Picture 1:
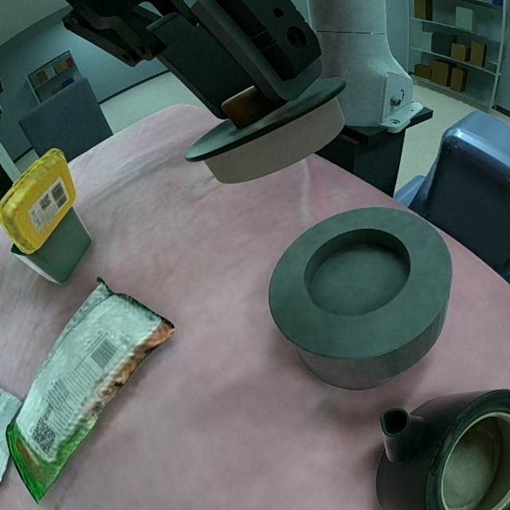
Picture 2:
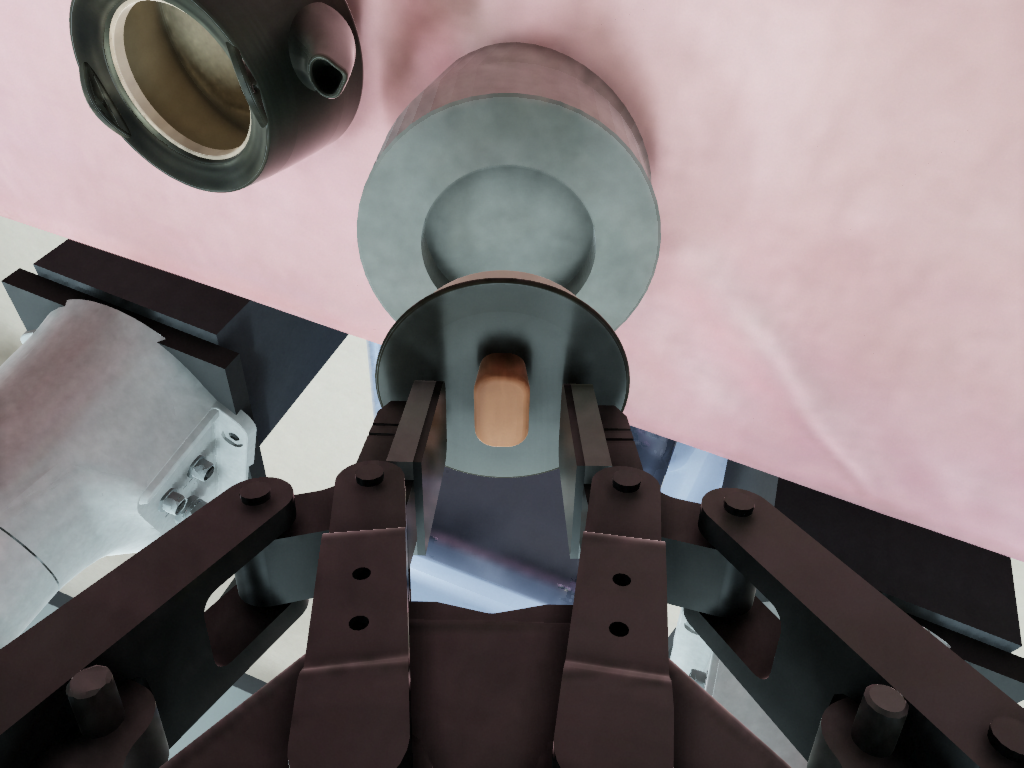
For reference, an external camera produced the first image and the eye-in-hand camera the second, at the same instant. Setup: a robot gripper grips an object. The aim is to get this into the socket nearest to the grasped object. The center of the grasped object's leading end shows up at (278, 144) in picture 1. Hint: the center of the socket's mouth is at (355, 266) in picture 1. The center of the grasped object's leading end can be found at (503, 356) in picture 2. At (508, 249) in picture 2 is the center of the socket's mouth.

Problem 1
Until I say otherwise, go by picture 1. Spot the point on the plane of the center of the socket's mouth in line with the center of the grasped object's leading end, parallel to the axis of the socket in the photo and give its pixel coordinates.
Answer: (340, 282)

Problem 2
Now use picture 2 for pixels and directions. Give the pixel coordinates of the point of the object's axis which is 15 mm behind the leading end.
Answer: (502, 394)

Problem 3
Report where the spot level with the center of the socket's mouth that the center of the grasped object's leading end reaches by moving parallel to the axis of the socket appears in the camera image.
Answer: (510, 216)

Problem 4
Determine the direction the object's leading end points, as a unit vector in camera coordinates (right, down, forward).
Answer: [0.01, -0.63, 0.78]

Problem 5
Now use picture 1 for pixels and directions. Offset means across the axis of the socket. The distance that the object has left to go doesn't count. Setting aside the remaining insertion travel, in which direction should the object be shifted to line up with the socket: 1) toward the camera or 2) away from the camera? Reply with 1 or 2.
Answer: 2

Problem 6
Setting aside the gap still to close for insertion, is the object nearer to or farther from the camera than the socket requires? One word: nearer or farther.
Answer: nearer

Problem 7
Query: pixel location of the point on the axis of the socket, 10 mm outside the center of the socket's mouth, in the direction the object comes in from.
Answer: (351, 254)

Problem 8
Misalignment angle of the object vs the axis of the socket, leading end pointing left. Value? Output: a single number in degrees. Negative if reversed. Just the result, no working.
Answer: 0

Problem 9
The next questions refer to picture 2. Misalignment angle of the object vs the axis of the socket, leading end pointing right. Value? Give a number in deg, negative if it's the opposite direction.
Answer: -1
